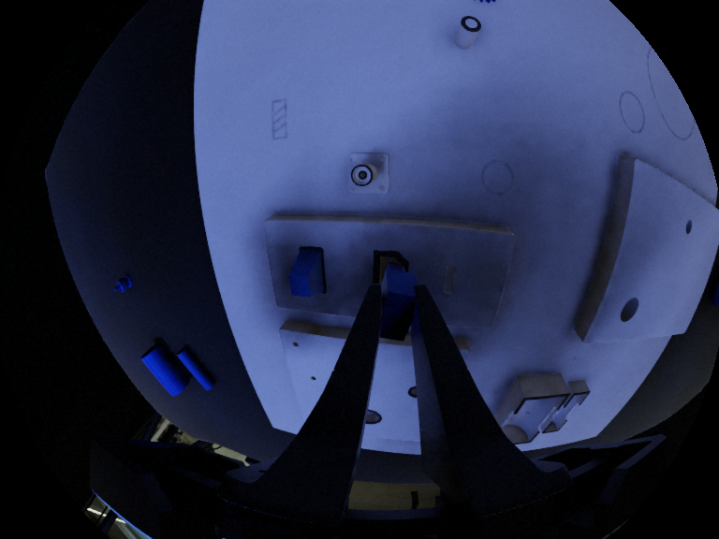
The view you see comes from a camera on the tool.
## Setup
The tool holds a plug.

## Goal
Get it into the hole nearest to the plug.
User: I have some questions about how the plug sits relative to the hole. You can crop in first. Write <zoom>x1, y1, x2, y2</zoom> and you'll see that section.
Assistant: <zoom>350, 230, 460, 340</zoom>
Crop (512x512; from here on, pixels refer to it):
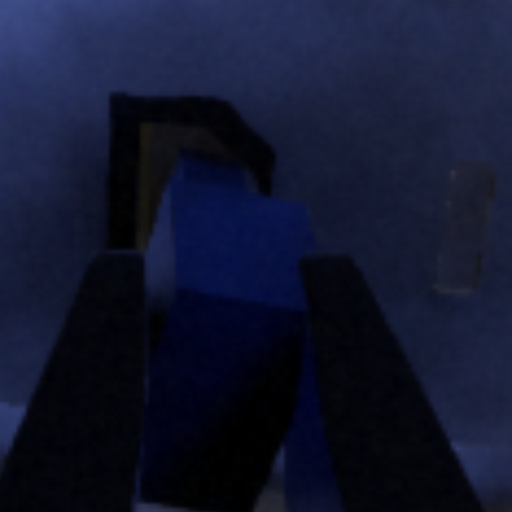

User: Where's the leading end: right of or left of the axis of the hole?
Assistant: right

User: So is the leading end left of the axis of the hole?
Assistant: no
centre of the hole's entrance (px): [184, 215]
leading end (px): [197, 230]
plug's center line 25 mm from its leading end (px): [215, 398]
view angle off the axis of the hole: 27°
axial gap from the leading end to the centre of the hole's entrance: 2.7 mm
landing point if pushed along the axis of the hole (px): [199, 218]
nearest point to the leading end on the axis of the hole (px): [182, 227]
